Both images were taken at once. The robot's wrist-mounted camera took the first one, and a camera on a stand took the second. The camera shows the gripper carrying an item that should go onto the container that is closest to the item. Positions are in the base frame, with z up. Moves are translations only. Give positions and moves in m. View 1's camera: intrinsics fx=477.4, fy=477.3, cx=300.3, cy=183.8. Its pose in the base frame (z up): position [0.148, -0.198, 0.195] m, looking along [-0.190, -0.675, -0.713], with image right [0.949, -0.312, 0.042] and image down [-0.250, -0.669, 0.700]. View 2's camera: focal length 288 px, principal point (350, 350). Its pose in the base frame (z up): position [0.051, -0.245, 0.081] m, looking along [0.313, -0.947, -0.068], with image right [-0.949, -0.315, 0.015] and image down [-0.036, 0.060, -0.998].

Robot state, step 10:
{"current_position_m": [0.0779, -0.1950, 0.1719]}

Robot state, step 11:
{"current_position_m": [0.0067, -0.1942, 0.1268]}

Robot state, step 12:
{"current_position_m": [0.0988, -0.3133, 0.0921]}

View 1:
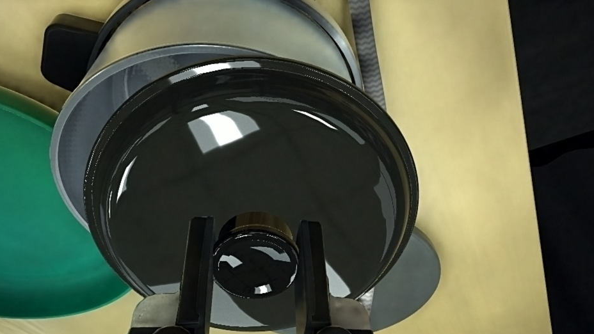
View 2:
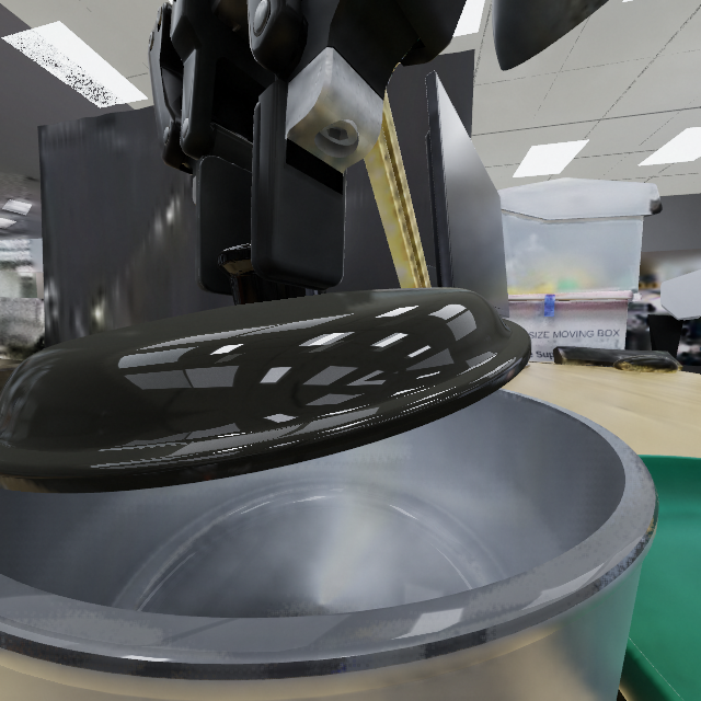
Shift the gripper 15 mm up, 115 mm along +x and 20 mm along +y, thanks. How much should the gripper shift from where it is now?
[0.1150, 0.0200, 0.0150]
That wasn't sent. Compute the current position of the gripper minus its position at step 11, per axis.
[0.0921, -0.1191, -0.0347]
